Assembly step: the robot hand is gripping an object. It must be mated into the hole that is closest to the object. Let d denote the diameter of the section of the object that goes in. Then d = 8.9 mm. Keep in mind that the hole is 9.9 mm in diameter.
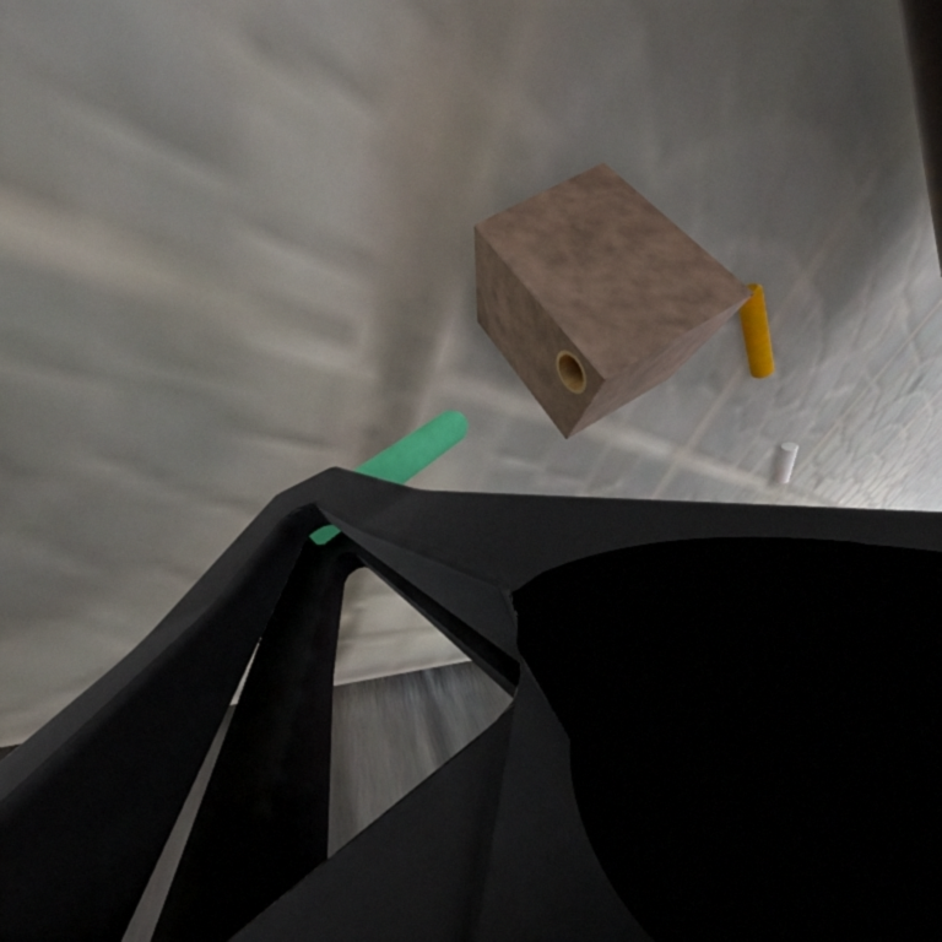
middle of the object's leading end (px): (461, 420)
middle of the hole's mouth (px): (570, 372)
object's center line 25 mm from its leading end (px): (383, 474)
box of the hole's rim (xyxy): [558, 354, 583, 389]
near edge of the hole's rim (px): (580, 367)
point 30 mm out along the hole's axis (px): (472, 427)
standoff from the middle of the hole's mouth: 30.8 mm
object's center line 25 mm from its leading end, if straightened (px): (377, 467)
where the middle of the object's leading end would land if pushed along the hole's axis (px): (556, 366)

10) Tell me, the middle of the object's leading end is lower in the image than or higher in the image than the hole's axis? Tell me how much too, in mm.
higher, 3.1 mm

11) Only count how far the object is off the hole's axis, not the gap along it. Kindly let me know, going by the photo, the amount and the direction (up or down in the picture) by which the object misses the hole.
Up, 3.1 mm

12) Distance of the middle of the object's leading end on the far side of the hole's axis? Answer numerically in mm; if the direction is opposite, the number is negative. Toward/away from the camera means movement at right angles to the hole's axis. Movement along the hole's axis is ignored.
5.0

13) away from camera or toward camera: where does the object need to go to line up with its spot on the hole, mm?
toward camera, 5.0 mm

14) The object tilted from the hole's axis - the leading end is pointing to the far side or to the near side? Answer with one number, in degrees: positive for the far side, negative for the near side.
19

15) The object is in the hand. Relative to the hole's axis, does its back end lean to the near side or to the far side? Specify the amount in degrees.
near side, 19 degrees
